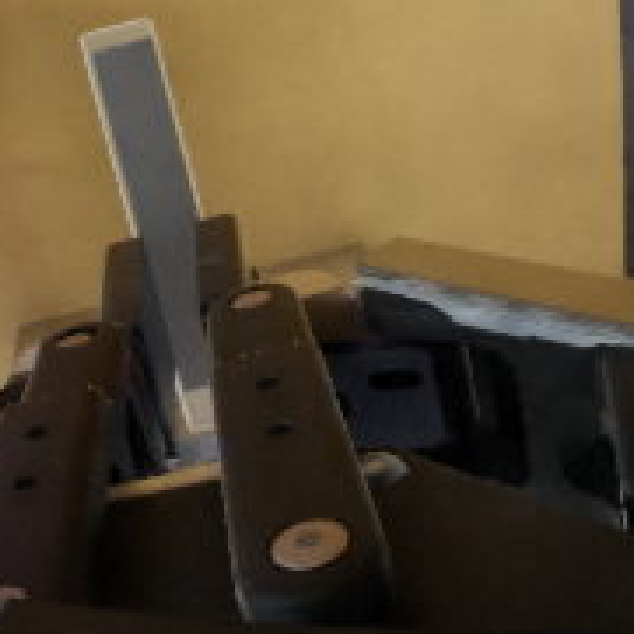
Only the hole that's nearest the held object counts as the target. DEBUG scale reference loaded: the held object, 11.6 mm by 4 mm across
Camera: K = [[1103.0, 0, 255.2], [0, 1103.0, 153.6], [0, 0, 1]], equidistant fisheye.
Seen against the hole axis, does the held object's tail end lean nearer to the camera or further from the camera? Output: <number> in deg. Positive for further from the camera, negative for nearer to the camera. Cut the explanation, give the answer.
+13
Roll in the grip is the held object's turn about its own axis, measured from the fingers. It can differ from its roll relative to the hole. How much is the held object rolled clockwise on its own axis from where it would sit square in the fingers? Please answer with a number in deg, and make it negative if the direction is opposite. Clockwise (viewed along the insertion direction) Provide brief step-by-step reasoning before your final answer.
Across its leading end, its midline runs from (190, 430) to (256, 415)
Square in the fingers, that would run from (190, 430) to (256, 414)
So it's rolled about 1° clockwise
So: +1
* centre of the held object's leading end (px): (223, 422)
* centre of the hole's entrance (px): (207, 447)
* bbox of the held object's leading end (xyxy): [190, 410, 256, 435]
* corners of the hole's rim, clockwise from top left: (165, 444), (247, 424), (251, 449), (166, 469)
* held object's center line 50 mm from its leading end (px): (145, 141)
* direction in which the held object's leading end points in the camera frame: [0.24, 0.96, 0.17]
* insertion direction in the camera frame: [0.23, 0.89, 0.39]
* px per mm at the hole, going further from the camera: 3.5
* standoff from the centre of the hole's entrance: 3.6 mm
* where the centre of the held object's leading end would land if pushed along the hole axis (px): (228, 438)
